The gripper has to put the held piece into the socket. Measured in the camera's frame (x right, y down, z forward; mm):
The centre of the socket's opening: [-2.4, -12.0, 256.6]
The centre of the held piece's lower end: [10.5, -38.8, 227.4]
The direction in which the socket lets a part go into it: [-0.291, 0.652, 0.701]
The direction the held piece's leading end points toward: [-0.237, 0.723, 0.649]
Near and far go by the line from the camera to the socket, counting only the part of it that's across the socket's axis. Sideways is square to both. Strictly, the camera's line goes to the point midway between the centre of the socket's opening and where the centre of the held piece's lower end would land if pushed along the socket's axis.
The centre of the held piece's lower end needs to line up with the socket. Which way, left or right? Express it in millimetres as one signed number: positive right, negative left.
-0.8
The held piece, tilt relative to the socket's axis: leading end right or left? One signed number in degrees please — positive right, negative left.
4
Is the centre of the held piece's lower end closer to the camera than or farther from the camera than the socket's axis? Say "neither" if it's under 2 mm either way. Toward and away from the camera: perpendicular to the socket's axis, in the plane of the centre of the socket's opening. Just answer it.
neither
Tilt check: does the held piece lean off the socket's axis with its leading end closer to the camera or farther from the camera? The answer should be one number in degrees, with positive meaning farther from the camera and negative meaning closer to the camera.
-4
